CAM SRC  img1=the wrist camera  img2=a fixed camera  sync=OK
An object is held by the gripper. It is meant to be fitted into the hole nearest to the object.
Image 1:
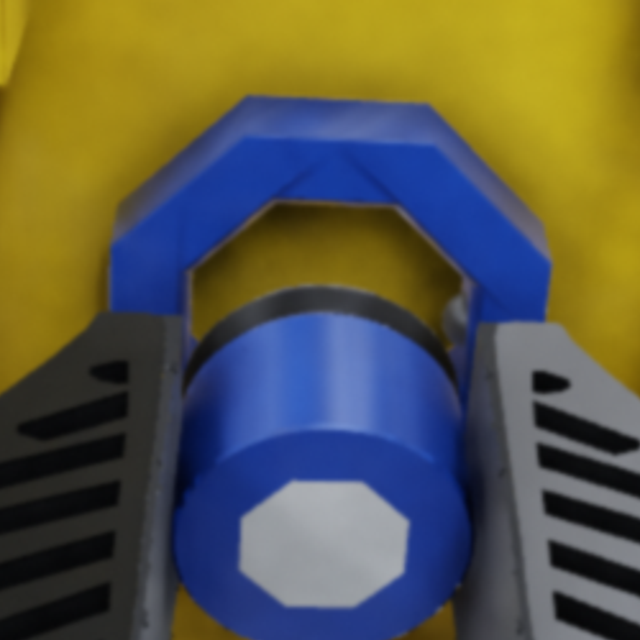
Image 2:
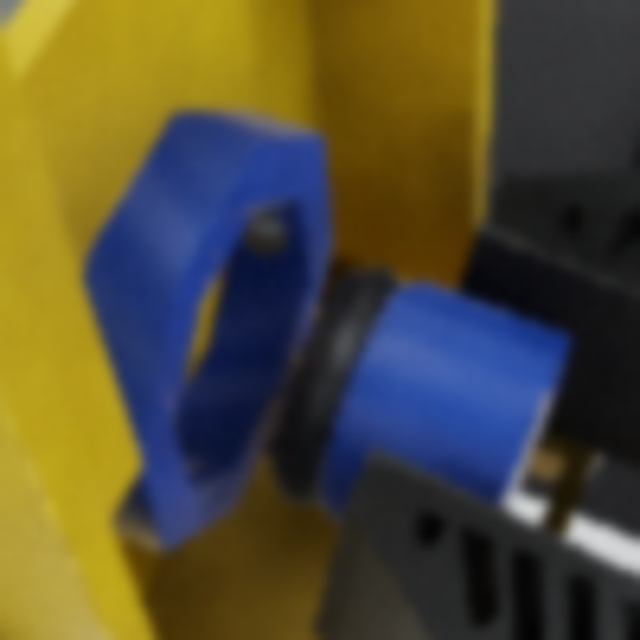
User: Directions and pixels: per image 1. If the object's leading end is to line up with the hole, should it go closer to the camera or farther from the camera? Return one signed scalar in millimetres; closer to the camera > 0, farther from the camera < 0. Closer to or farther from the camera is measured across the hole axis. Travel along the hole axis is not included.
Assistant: 0.3
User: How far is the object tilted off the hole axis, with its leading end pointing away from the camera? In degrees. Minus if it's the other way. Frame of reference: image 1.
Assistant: -6
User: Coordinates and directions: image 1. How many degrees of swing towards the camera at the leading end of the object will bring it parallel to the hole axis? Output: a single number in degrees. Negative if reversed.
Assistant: -6
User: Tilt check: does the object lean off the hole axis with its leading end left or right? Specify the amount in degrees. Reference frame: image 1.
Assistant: 0°
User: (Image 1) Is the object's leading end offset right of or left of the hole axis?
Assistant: left
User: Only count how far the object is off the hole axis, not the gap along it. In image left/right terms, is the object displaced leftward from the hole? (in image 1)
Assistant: Yes
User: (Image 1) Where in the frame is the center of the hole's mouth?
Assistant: x=326, y=336
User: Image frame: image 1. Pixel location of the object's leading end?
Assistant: x=319, y=382
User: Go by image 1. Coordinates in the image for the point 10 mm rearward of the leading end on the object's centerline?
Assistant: x=321, y=461
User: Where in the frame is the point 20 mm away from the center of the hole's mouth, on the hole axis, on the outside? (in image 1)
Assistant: x=330, y=471
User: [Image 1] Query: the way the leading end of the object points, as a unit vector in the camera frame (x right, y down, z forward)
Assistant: [-0.05, -0.55, 0.83]
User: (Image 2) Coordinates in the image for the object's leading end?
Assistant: x=314, y=376
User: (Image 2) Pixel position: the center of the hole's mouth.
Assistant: x=245, y=344
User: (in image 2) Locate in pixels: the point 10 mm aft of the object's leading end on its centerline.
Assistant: x=422, y=418
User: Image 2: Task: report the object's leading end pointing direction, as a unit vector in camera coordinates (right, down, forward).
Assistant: [-0.93, -0.36, 0.05]
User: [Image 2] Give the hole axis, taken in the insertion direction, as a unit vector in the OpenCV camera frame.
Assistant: [-0.93, -0.33, 0.15]
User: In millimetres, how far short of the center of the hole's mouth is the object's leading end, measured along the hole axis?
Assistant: 6.8 mm
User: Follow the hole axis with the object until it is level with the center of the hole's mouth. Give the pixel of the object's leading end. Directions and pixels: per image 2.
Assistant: x=242, y=352
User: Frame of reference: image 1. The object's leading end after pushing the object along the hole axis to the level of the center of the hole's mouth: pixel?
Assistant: x=318, y=339
